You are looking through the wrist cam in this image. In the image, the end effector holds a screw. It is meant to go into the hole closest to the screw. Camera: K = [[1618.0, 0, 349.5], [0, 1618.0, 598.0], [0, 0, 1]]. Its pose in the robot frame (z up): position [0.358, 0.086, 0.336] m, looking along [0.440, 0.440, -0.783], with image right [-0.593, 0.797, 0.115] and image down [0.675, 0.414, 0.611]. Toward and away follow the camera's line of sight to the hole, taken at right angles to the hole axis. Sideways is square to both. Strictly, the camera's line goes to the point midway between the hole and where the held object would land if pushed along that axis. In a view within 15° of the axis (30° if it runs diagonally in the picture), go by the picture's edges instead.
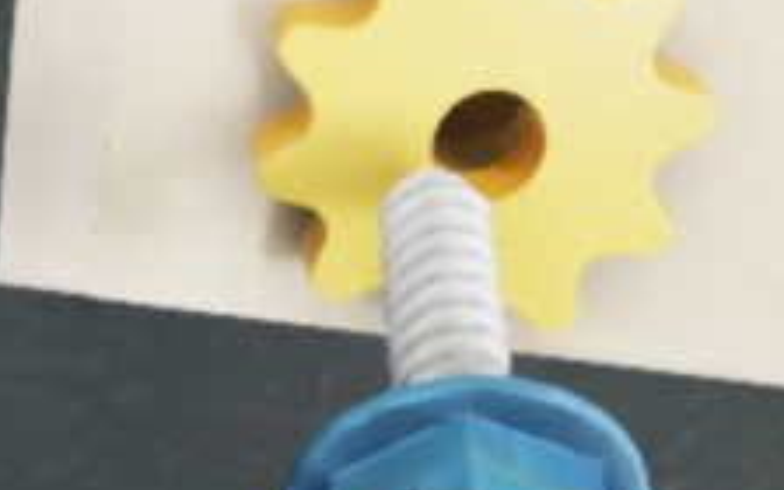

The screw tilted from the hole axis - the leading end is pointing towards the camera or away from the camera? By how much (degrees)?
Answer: 9° towards
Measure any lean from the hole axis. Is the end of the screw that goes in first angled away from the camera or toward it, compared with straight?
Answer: toward
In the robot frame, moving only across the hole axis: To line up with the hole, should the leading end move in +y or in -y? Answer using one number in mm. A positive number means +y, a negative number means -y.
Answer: 5.1
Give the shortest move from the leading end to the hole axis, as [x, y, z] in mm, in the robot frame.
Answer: [-7.4, 5.1, 0.0]
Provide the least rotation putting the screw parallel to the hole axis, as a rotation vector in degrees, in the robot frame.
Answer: [3, -12, 0]
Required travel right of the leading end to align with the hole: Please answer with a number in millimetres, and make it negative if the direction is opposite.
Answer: 9.0
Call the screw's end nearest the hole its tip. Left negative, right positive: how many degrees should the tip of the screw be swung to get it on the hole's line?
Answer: -9°
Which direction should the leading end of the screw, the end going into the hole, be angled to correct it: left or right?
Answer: left
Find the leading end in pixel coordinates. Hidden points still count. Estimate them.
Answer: (428, 209)
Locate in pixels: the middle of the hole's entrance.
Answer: (489, 147)
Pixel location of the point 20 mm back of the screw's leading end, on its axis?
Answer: (439, 325)
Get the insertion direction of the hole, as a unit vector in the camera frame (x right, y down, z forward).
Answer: [-0.12, -0.61, 0.78]
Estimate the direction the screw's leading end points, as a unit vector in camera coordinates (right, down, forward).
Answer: [-0.03, -0.76, 0.65]
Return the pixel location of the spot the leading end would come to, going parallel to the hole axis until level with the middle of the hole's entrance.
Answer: (415, 174)
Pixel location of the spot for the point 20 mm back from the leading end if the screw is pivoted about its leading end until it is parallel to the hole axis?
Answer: (457, 292)
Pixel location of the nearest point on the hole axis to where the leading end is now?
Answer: (504, 180)
